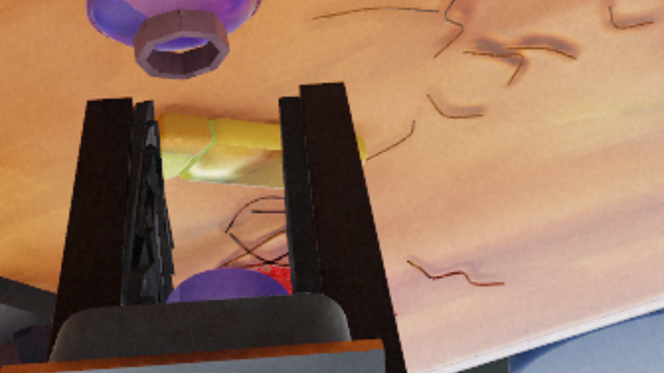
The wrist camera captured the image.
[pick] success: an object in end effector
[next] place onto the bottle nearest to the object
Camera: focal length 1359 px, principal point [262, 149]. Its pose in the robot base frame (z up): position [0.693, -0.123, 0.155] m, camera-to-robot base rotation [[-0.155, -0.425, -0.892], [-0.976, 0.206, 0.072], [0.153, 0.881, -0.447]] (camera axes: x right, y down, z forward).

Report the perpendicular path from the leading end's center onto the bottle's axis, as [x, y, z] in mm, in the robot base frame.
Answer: [8.2, 0.1, 0.0]

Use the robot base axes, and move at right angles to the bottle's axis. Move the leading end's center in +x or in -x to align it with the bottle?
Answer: +x

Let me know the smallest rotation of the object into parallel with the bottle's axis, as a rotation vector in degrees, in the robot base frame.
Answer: [1, -27, 0]

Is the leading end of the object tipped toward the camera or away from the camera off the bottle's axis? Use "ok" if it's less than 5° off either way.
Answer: away

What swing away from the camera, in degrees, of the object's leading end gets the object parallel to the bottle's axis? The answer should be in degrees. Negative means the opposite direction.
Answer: -27

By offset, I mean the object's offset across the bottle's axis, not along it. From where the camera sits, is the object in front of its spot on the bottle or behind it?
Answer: behind

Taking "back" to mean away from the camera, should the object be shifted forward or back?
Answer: forward

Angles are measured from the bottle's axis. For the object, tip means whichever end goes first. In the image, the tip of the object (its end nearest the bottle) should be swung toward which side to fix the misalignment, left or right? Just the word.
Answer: left

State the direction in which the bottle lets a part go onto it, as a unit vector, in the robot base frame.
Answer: [0.00, 0.00, -1.00]

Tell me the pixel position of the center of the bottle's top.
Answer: [183, 56]

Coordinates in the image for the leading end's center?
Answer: [229, 307]

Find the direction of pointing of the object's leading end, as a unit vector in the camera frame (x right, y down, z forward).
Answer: [-0.04, -0.59, 0.80]

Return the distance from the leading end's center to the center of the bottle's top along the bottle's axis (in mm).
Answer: 35.9

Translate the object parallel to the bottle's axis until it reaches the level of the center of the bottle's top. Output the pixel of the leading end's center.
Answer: [194, 82]
